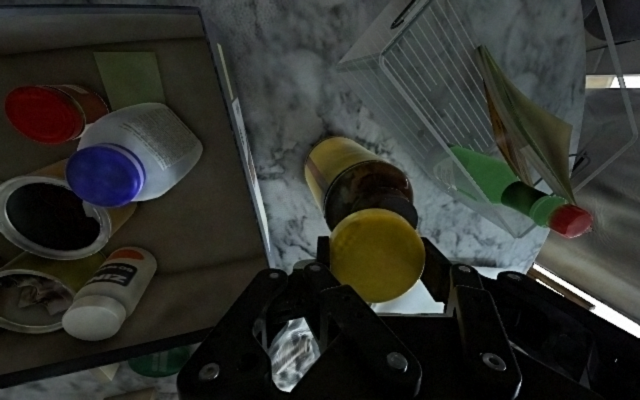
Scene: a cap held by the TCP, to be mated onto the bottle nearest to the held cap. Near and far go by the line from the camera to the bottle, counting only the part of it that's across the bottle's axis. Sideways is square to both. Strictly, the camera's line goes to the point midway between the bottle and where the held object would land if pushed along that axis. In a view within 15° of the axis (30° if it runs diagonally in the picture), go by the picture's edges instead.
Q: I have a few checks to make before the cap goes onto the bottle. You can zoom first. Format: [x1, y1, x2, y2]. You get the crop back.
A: [260, 150, 470, 360]
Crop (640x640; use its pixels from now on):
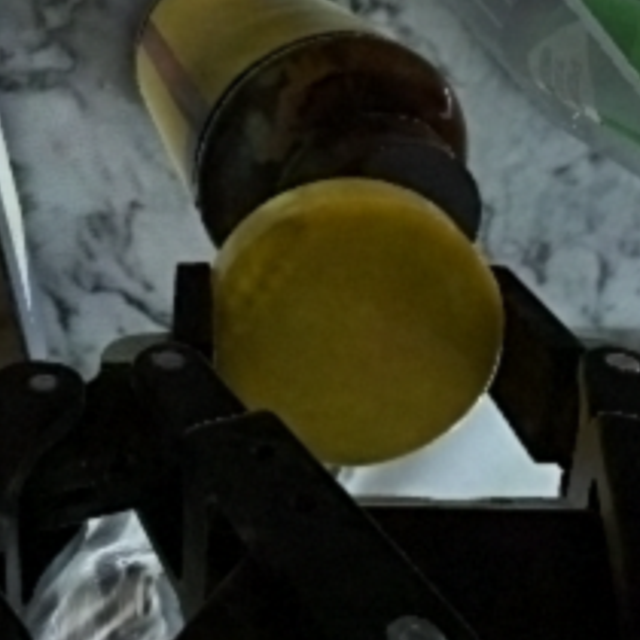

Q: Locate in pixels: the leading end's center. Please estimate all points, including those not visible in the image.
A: (340, 308)

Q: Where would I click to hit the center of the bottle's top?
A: (390, 237)

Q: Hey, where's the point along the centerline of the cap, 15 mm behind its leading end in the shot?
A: (354, 346)

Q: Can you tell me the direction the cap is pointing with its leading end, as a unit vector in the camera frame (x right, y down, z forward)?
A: [0.03, -0.28, 0.96]

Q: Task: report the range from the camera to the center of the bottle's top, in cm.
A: 20.1 cm

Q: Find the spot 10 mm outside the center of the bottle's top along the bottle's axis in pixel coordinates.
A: (409, 258)

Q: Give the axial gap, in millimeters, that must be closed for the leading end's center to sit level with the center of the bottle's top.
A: 30.5 mm

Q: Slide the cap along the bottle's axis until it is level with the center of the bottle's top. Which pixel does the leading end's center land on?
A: (291, 233)

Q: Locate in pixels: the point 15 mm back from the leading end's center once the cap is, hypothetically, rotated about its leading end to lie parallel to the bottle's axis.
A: (371, 354)

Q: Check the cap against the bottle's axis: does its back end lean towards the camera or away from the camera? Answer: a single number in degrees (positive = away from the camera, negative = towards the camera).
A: -15

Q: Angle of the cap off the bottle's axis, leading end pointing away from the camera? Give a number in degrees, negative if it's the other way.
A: 15

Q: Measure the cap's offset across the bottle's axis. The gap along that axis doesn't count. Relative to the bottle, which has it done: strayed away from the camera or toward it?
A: toward

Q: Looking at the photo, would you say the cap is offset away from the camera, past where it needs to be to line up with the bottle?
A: No
